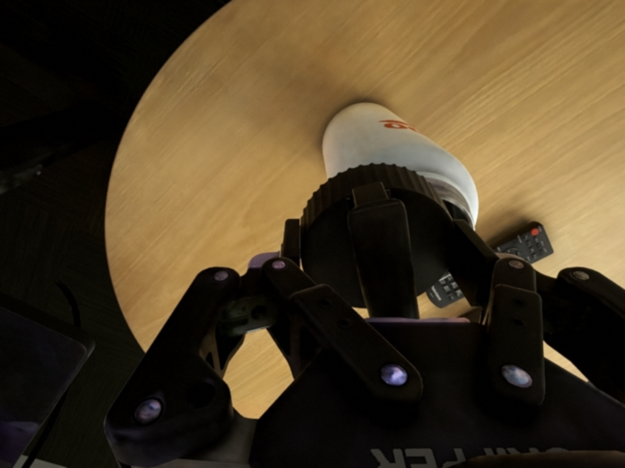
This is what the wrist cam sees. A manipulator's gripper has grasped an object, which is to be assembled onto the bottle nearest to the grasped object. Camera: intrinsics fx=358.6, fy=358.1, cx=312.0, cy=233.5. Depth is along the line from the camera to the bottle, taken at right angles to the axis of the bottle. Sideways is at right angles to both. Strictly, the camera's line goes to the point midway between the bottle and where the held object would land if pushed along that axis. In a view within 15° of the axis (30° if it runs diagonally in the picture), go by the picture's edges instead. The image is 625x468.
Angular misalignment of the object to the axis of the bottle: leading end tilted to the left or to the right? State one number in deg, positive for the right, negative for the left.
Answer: 5

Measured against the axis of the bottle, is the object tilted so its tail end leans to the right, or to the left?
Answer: Left

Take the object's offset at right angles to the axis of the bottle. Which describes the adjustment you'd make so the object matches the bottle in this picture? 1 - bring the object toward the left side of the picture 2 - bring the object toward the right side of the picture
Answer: 2

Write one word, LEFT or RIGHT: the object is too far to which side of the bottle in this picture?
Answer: LEFT

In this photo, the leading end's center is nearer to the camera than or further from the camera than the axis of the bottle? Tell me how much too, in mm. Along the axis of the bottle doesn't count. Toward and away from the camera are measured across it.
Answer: 31 mm nearer

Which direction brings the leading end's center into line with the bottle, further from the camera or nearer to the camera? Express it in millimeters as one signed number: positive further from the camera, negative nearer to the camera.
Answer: 31

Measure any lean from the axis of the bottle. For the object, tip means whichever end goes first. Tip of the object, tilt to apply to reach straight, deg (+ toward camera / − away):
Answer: -8°

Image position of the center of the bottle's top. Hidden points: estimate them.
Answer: (422, 243)

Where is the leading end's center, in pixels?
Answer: (370, 228)

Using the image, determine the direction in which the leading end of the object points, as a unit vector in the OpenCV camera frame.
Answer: [-0.02, -0.59, 0.80]

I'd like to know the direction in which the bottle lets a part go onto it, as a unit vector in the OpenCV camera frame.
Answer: [-0.02, -0.46, 0.89]

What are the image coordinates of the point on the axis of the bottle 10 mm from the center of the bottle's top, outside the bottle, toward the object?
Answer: (428, 252)

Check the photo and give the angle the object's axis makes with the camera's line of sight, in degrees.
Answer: 37

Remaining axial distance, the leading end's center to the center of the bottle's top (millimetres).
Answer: 17 mm

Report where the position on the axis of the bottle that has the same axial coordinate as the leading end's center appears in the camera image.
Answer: (432, 258)

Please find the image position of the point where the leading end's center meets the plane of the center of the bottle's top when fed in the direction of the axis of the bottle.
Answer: (365, 214)
